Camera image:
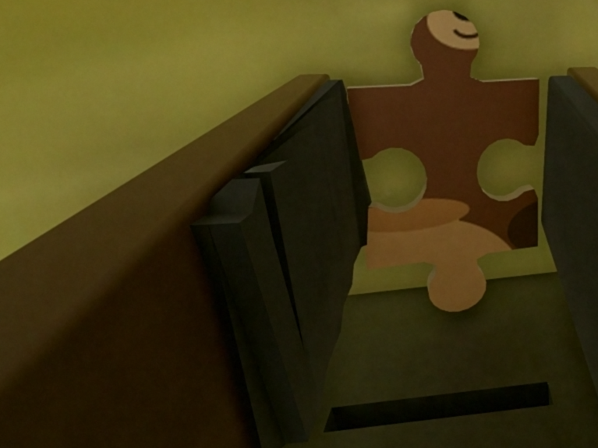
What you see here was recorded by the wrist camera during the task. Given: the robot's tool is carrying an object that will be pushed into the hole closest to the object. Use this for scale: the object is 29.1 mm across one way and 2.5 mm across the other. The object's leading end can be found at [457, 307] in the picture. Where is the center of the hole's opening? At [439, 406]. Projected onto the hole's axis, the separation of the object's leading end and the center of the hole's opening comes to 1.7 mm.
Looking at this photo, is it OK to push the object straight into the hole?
No. Tilt the object's rear end 4° to the left, pivoting on its leading end. Turn it 10° clockwise, as seen from its rear end. Shift the object 4.9 mm to the left and 18.8 mm nearer to the camera. Then guide it straight in.

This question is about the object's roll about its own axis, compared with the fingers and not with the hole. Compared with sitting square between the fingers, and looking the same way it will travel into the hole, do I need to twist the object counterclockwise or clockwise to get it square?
clockwise

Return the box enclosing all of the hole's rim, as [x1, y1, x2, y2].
[322, 381, 553, 432]

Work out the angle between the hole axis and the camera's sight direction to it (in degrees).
44

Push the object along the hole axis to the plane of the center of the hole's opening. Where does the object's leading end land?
[458, 315]
